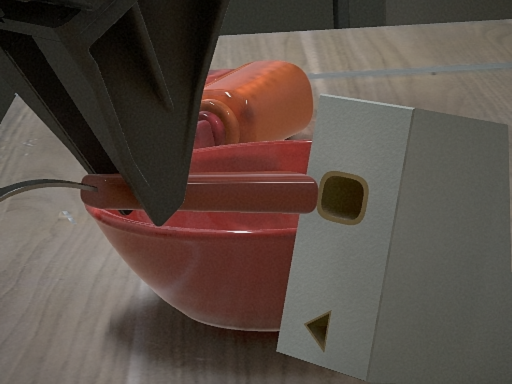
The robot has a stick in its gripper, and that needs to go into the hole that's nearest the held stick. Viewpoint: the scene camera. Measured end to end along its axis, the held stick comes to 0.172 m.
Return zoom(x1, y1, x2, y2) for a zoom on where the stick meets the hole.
zoom(180, 60, 450, 330)
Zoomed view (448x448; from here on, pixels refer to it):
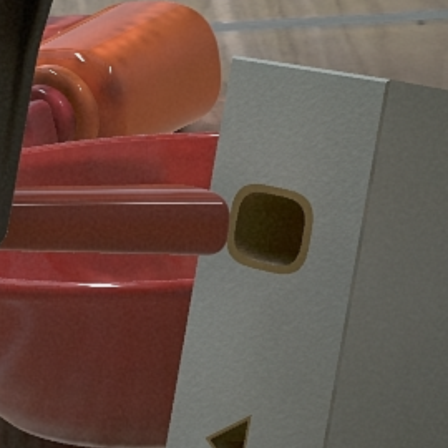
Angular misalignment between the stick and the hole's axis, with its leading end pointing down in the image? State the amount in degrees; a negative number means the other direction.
-6
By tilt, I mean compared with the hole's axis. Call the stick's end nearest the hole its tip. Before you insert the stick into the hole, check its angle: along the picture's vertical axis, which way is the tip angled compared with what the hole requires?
Up
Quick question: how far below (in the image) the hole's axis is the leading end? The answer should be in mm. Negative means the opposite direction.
-0.1
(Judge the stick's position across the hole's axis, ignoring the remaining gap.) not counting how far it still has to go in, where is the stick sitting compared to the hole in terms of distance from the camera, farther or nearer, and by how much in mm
farther, 1.6 mm
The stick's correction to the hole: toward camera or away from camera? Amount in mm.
Toward camera, 1.6 mm.
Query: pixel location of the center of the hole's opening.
(269, 228)
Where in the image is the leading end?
(206, 219)
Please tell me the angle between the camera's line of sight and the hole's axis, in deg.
48
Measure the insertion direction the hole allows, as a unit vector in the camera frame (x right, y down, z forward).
[0.77, 0.10, 0.63]
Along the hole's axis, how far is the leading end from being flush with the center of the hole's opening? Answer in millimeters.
15.9 mm
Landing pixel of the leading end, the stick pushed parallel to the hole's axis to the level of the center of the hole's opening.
(264, 227)
